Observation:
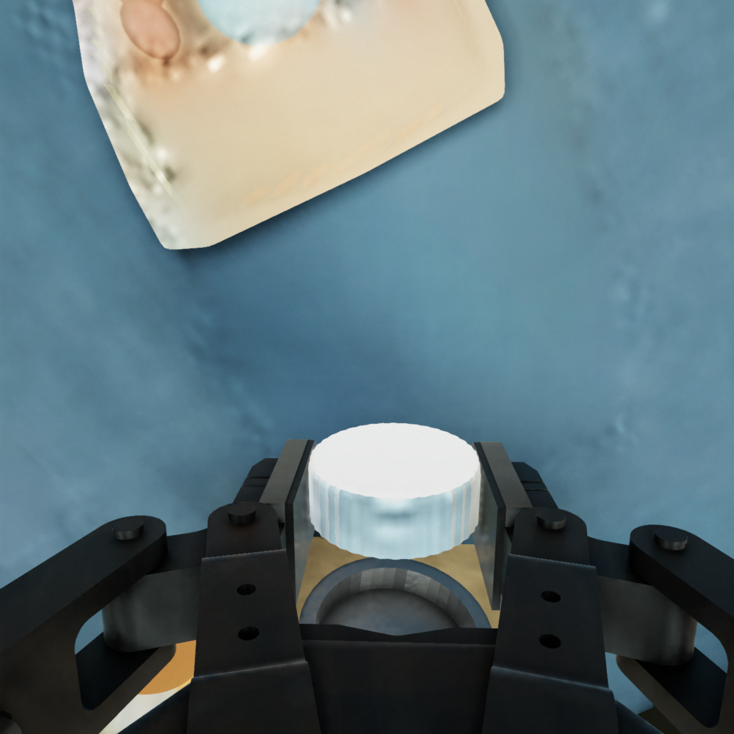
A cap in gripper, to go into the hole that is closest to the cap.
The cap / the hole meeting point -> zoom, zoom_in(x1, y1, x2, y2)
zoom_in(150, 304, 580, 734)
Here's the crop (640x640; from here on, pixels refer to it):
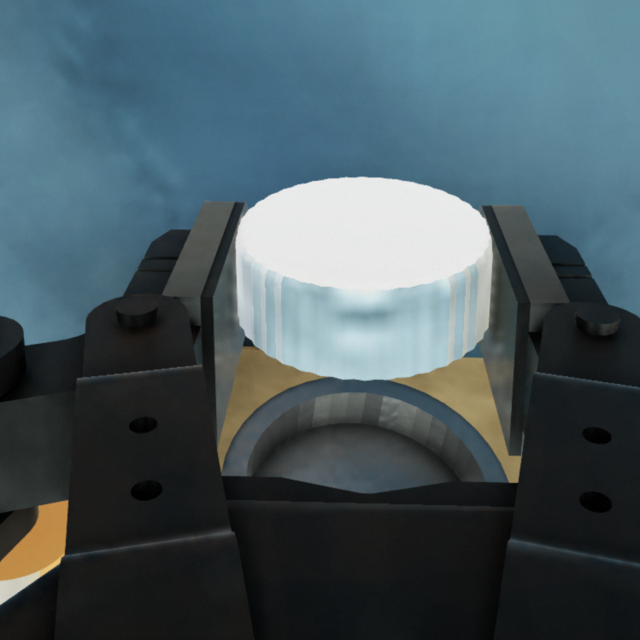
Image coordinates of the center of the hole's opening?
[368, 488]
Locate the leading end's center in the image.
[363, 307]
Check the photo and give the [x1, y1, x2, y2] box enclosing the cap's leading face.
[237, 248, 489, 382]
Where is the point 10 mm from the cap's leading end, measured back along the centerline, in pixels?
[363, 249]
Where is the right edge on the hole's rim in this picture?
[491, 515]
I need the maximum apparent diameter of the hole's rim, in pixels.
251 px
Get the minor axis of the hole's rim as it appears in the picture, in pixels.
209 px
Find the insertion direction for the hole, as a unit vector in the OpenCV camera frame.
[-0.11, 0.86, 0.50]
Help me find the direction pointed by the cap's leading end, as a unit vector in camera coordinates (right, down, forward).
[0.00, 0.95, 0.31]
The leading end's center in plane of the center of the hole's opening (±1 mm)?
no
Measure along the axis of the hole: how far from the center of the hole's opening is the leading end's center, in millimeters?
38.1 mm
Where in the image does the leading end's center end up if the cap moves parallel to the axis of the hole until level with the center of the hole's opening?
[335, 468]
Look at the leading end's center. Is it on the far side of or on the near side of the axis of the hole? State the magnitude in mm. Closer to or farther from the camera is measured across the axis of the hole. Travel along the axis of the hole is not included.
far side, 2.5 mm
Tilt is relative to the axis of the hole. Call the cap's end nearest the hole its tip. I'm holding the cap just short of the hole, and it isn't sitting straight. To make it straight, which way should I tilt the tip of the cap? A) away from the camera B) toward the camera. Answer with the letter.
A
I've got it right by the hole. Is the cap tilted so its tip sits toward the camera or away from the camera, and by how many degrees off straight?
Tip toward the camera, 11.1°
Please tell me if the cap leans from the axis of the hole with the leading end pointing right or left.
right
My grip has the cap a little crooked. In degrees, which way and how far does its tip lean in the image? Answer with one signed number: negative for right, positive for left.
-8.2°
